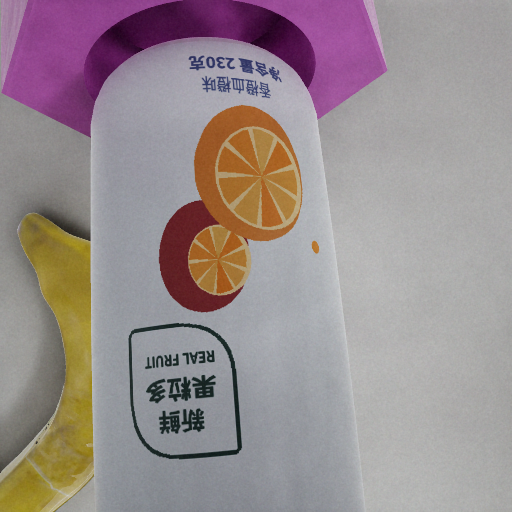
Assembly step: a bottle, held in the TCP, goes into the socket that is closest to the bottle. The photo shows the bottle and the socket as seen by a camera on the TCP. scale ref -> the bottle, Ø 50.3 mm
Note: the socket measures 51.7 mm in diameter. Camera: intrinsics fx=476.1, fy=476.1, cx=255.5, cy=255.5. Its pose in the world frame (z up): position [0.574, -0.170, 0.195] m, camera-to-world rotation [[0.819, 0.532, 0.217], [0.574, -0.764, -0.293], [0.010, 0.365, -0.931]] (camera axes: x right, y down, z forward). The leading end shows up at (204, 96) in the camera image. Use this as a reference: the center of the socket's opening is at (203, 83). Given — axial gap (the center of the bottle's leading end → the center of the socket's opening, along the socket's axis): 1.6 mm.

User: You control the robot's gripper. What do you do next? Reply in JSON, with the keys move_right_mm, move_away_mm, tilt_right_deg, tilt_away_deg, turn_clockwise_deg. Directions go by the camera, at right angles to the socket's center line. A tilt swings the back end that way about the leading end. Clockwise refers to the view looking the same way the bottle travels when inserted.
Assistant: {"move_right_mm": 0.1, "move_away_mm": -2.8, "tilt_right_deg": 2, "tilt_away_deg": 2, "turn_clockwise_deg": 0}
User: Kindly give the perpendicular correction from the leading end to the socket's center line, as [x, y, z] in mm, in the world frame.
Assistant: [-0.7, 1.4, 2.3]
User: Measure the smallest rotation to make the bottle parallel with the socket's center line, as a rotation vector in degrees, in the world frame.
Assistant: [1, 2, 1]
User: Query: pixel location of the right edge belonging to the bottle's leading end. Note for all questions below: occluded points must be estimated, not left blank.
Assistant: (294, 91)
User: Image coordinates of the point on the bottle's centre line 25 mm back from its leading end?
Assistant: (211, 195)
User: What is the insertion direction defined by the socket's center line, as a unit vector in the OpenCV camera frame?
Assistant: [-0.12, -0.97, 0.22]
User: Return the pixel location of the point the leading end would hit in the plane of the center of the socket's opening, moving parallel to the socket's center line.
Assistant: (203, 90)
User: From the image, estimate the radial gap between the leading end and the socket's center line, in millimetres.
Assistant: 2.8
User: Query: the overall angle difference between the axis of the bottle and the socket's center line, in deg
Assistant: 3.0
